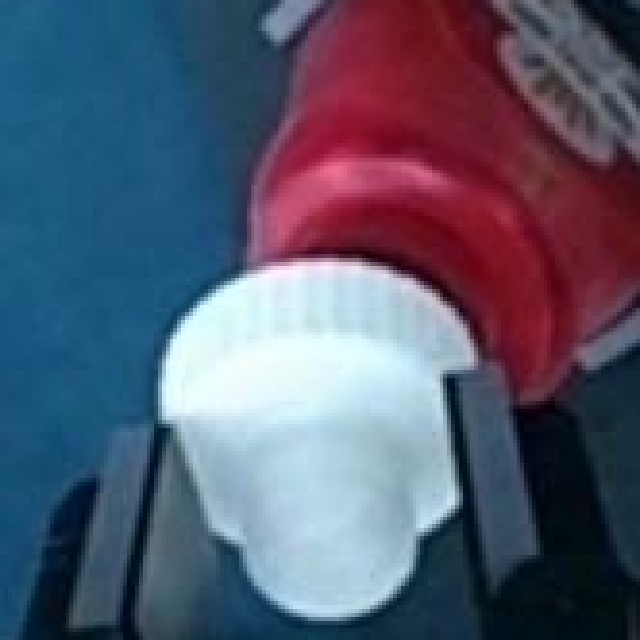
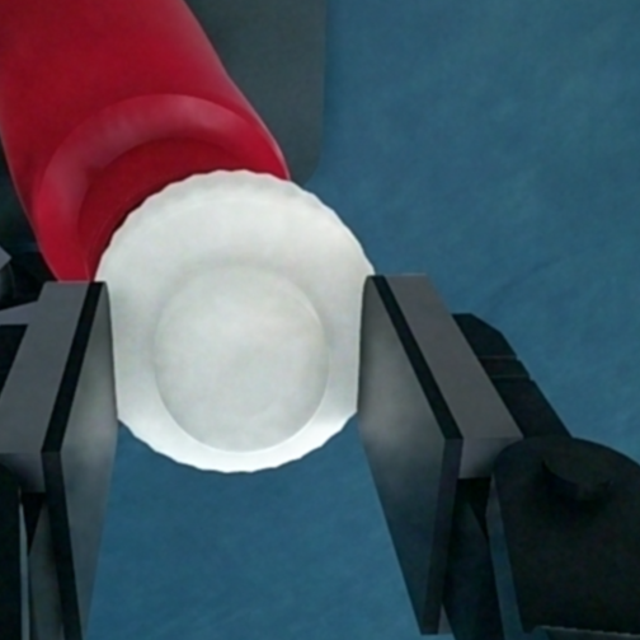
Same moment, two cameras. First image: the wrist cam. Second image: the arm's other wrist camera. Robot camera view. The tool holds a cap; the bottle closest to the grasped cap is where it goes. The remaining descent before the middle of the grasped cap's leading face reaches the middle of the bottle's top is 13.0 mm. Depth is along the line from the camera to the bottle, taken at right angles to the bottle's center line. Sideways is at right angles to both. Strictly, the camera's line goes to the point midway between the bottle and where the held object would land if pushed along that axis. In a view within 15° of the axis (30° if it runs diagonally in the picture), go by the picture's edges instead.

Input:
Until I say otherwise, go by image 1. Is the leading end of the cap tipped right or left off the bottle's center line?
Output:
left
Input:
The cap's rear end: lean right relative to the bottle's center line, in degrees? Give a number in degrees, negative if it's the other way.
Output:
23
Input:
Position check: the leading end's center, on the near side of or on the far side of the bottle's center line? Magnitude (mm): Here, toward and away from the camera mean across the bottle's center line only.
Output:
far side, 1.9 mm
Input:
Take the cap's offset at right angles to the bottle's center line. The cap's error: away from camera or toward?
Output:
Away from the camera.
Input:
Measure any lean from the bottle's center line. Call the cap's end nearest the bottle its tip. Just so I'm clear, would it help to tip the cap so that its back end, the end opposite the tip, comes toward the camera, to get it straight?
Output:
Yes
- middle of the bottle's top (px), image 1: [371, 341]
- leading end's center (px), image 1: [320, 382]
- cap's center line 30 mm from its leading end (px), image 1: [330, 570]
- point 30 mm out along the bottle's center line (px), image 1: [311, 444]
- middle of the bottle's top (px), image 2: [188, 263]
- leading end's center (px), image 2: [233, 310]
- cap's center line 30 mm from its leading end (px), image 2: [244, 378]
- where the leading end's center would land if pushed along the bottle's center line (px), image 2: [210, 262]
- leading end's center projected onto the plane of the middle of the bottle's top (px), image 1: [346, 341]
